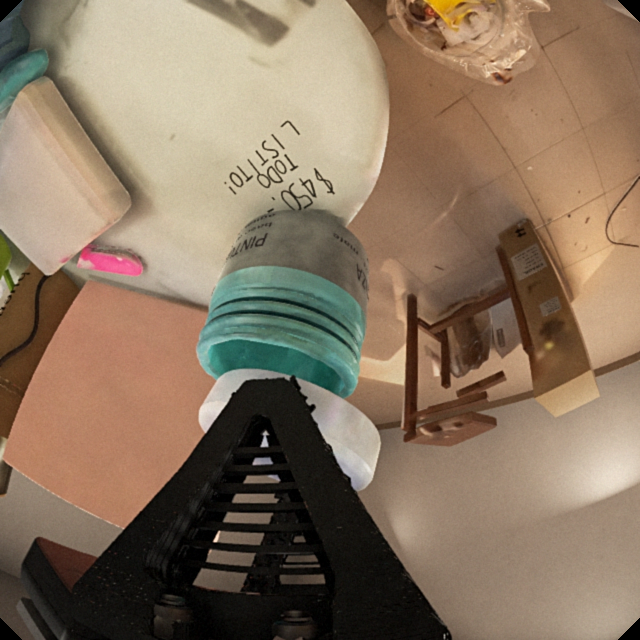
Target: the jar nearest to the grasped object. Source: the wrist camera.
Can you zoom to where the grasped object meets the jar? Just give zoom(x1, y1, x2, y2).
zoom(160, 250, 550, 640)
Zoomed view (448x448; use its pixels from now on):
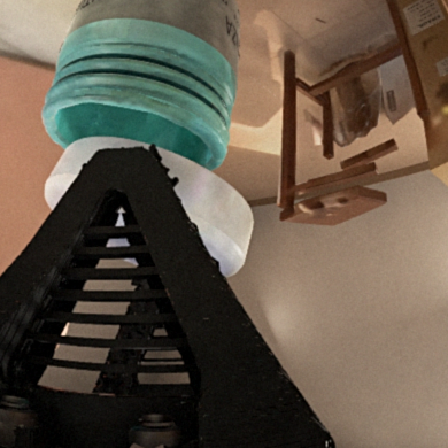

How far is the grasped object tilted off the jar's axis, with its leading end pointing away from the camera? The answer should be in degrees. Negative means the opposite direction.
10

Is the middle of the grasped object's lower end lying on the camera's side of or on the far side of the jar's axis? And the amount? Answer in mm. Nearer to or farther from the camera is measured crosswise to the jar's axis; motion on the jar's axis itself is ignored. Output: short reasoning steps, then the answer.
Leading end at [154, 200], jar at [130, 148]
Gap along the axis ≈ 16.5 mm
Pushed straight on, it lands at [161, 157]
Its miss has a component of 2.3 px away from the camera
Scale that way ≈ 0.99 px/mm
Offset = 2.3 / 0.99 = 2.3 mm
=> far side, 2.3 mm

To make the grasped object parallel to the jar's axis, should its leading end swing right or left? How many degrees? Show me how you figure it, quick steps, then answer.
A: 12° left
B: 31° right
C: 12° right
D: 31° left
Leading end at [154, 200]
10 mm back along its center line: [143, 225]
If it were straight, that would be at [149, 228]
The difference has a component of 6.2 px left
At about 3.02 px/mm, that's 6.2 / 3.02 = 2.1 mm
Its tail end leans asin(2.1 / 10) = 12° that way, so its leading end points right
=> A

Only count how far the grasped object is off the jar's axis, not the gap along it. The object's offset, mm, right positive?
11.4 mm

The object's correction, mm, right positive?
-11.4 mm
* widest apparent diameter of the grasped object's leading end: 202 px
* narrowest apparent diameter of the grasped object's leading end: 83 px
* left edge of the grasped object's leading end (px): [64, 162]
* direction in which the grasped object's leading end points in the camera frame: [0.30, -0.66, 0.69]
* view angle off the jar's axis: 69°
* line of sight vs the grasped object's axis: 67°
